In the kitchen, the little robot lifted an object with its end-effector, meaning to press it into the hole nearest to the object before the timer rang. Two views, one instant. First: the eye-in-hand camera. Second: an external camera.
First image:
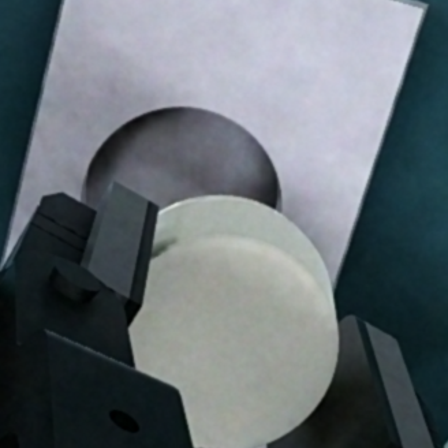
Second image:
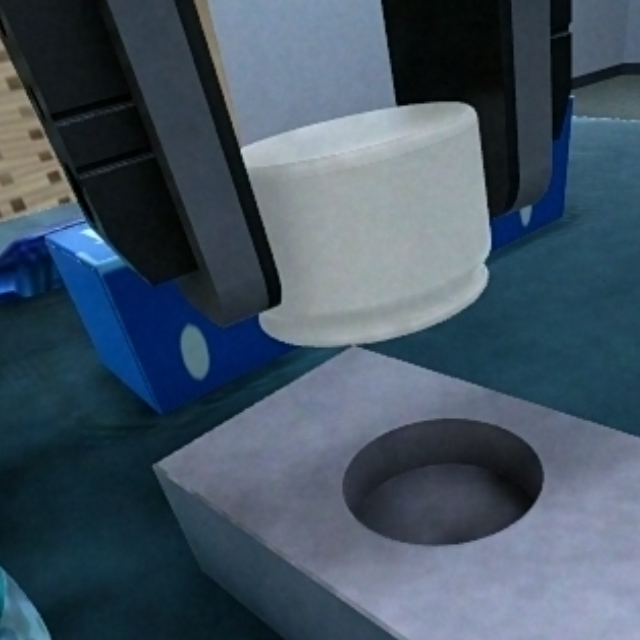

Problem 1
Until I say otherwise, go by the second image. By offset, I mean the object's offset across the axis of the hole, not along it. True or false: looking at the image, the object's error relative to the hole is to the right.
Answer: False
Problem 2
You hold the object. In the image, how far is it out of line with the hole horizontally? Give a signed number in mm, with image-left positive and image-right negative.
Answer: +7 mm
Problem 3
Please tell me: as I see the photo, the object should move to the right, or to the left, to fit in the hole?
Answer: To the right
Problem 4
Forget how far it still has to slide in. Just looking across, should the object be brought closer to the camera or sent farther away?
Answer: farther away
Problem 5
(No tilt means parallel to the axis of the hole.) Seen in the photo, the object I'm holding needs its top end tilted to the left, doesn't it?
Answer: No
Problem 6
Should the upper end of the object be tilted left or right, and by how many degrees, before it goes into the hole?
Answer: Right, 2.4 degrees
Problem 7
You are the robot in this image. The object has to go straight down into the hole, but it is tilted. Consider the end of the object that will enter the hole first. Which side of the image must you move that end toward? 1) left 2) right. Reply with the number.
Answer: 1
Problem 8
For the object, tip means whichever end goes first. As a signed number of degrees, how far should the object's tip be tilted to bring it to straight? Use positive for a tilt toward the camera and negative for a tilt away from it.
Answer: -1.8°
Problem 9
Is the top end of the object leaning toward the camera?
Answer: No
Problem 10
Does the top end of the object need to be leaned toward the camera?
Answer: Yes
